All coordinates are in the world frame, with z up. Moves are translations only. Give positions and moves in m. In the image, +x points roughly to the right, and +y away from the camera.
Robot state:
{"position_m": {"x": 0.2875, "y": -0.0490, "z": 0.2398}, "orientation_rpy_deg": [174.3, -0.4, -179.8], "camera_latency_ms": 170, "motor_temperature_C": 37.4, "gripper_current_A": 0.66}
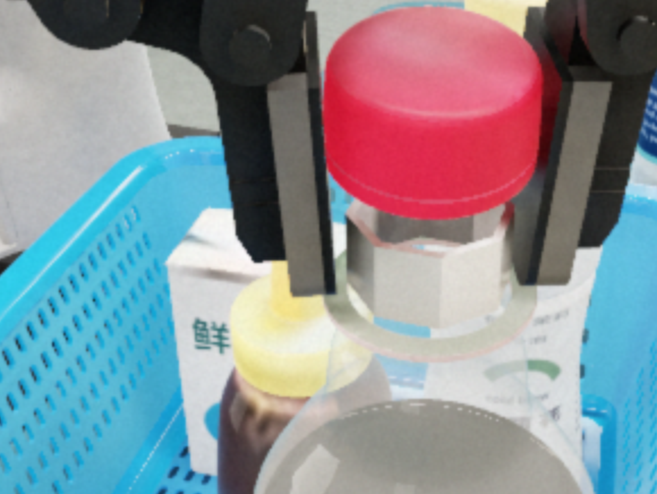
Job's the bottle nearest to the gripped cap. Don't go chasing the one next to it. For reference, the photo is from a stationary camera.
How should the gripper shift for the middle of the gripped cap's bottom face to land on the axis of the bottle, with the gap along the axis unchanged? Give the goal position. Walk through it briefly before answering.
Now at {"x": 0.2875, "y": -0.0490, "z": 0.2398}
Move by {"x": 0.0005, "y": -0.0003, "z": 0.0000}
x: 0.2875 + 0.0005 = 0.2880
y: -0.0490 - 0.0003 = -0.0493
z: 0.2398 + 0.0000 = 0.2398
Answer: {"x": 0.2880, "y": -0.0493, "z": 0.2398}
